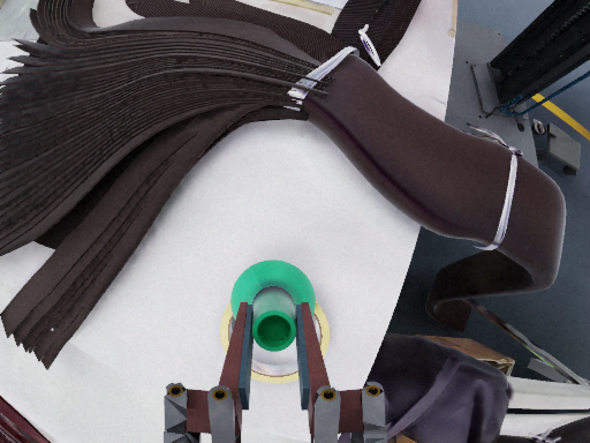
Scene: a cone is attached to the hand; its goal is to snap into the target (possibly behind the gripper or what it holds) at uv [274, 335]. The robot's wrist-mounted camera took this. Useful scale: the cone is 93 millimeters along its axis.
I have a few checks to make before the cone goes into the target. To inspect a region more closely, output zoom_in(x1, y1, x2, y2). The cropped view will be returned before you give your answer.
zoom_in(180, 150, 440, 410)
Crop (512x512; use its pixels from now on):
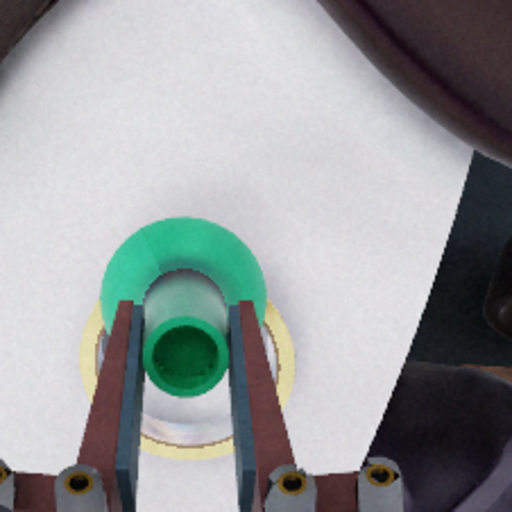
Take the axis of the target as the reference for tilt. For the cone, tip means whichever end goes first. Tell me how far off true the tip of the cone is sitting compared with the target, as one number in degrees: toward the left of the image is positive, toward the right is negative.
4°
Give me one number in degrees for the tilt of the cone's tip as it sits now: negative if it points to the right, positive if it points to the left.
+4°
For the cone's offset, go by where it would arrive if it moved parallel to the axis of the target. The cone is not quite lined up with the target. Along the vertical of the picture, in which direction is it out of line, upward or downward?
Upward
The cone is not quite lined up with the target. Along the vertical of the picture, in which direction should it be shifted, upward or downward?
Downward
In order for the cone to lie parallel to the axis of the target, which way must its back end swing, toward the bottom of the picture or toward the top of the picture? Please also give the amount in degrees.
0 deg
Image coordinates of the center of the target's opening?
(186, 366)
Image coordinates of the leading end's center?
(183, 299)
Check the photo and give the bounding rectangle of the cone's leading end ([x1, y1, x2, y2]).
[101, 217, 265, 378]
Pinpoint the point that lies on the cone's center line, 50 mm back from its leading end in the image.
(185, 327)
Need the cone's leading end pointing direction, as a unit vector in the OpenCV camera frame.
[-0.08, 0.07, 0.99]
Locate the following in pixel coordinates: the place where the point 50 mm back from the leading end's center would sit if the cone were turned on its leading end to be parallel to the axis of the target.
(175, 326)
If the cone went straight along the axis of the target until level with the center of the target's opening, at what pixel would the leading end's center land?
(184, 295)
